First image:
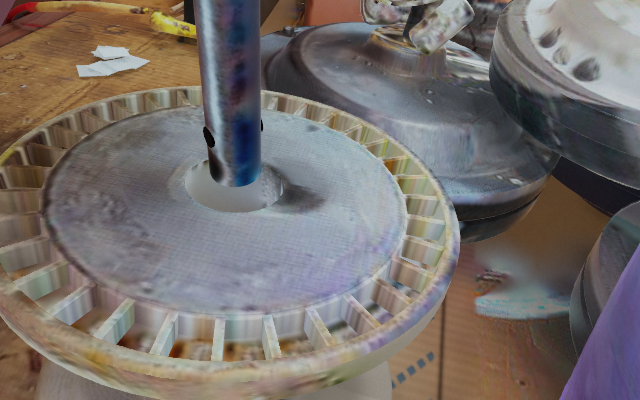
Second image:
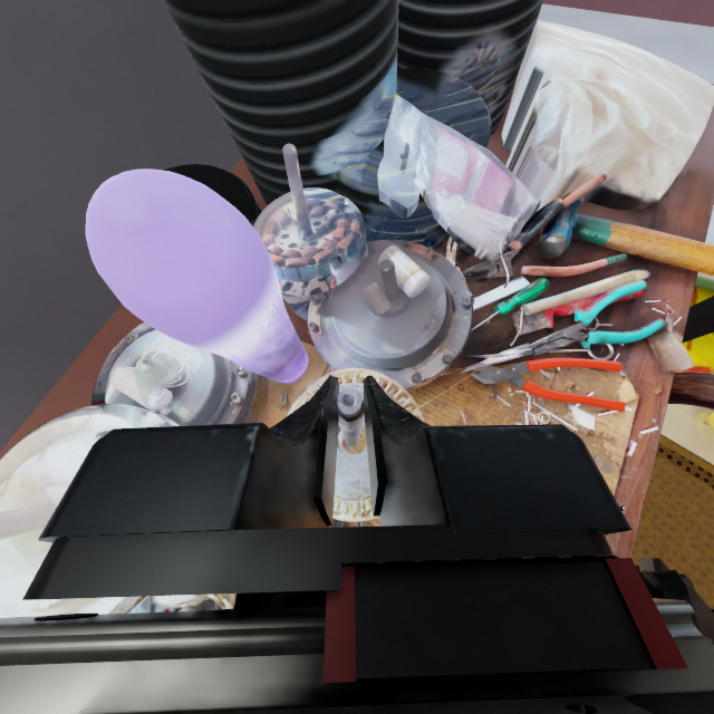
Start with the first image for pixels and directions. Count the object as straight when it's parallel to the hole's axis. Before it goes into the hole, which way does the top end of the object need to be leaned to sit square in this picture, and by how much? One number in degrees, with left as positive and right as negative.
-5°
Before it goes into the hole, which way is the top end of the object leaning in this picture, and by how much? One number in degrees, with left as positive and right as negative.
5°
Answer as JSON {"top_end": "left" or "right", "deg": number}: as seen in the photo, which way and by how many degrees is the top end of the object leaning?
{"top_end": "left", "deg": 5}
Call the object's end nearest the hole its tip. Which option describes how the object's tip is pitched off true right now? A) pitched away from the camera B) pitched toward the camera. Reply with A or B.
A
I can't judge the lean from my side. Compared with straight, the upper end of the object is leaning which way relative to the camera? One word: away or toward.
toward
